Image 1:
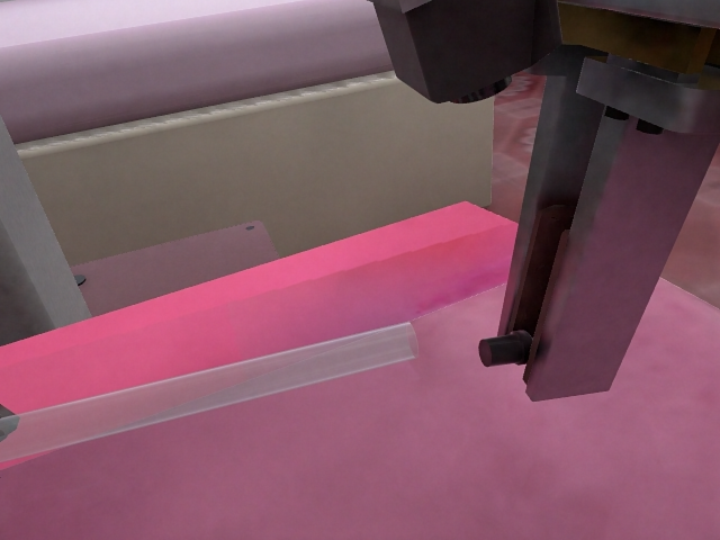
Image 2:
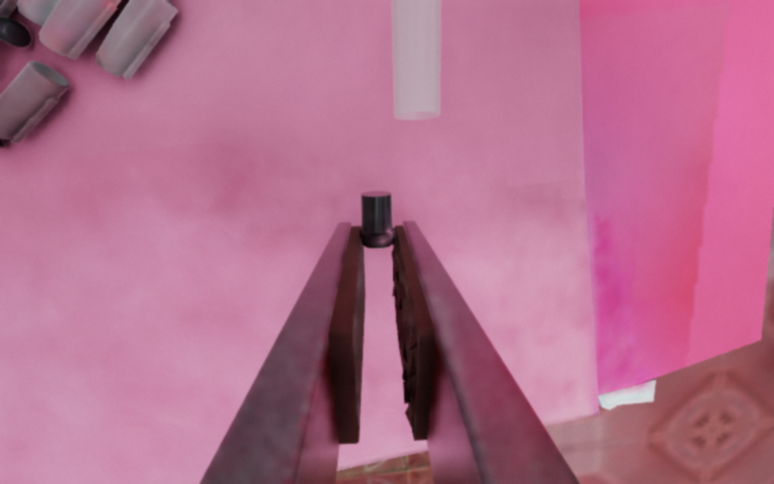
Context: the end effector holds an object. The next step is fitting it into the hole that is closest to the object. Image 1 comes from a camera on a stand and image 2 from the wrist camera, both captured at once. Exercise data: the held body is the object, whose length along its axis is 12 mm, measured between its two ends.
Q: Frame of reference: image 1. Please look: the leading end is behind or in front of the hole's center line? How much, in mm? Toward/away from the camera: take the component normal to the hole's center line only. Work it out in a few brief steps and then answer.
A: Image 1: leading end at (484, 353), hole at (412, 339)
Image 2: leading end at (376, 193), hole at (417, 115)
Let g be the gap along the axis, d the offset away from image 1's camera, and s the offset downward in image 1
s ≈ 7.6 mm
In image 1 it looks 16.7 mm out along the axis: 0.97 g - 0.25 d + 0.01 s = 16.7
In image 2 it looks -9.3 mm across the axis (right is positive): 0.63 d - 0.78 s = -9.3
Solving: g = 15.8 mm, d = -5.4 mm
Answer: 5.4 mm in front

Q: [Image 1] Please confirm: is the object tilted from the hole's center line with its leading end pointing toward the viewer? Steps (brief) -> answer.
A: Leading end at (484, 353)
10 mm back along its center line: (521, 347)
If it were straight, that would be at (521, 343)
The difference has a component of 1.2 px away from the viewer
At about 1.72 px/mm, that's 1.2 / 1.72 = 0.7 mm
Its rear end leans asin(0.7 / 10) = 4° that way, so its leading end points toward the viewer
Answer: yes

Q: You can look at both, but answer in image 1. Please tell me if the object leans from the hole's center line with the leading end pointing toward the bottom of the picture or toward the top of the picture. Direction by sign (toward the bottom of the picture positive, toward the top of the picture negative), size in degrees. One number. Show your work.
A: Leading end at (484, 353)
10 mm back along its center line: (521, 347)
If it were straight, that would be at (521, 343)
The difference has a component of 3.5 px toward the bottom of the picture
At about 4.05 px/mm, that's 3.5 / 4.05 = 0.9 mm
Its rear end leans asin(0.9 / 10) = 5° that way, so its leading end points toward the top of the picture
Answer: -5

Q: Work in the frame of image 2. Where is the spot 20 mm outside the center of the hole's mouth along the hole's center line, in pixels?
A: (418, 211)

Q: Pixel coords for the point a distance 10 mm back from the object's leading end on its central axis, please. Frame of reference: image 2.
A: (377, 235)

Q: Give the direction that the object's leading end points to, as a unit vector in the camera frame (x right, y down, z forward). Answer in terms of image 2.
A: [-0.02, -0.94, -0.34]

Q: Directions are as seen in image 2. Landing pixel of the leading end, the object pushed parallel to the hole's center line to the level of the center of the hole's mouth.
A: (372, 118)

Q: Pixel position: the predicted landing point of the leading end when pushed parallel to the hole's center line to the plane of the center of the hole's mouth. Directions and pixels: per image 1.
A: (425, 368)
